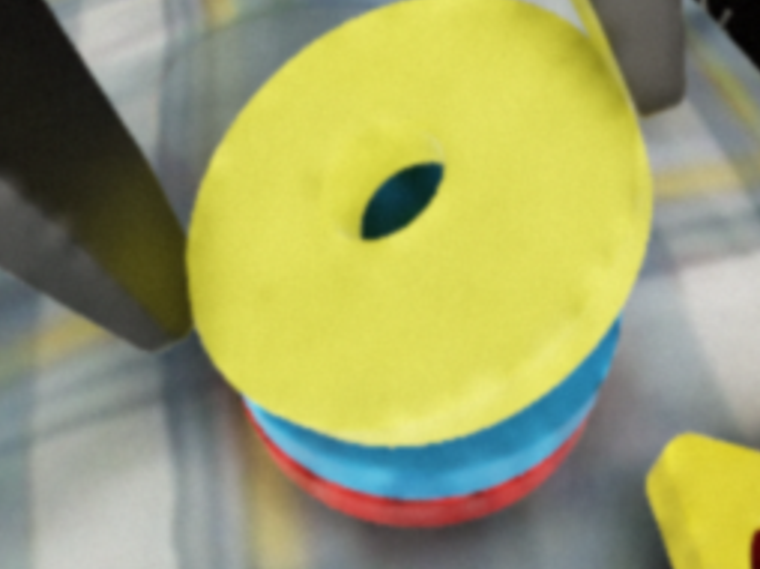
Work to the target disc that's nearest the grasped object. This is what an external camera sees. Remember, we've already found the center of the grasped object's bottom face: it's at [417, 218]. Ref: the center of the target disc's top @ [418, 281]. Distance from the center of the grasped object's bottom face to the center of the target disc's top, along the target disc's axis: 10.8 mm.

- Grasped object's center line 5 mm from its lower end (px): [393, 192]
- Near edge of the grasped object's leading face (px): [447, 442]
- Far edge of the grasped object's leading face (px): [394, 57]
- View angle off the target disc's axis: 37°
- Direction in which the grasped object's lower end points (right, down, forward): [0.45, 0.19, 0.87]
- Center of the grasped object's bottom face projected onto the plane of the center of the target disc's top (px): [420, 286]
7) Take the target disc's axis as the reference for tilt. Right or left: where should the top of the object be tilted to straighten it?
right
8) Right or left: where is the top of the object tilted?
left
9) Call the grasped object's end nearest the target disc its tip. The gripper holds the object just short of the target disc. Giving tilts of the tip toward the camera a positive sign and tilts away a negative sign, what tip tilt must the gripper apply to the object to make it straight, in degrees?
+11°
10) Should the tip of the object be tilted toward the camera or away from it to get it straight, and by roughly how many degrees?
Toward the camera, 11°
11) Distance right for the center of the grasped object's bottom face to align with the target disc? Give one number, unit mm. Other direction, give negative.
0
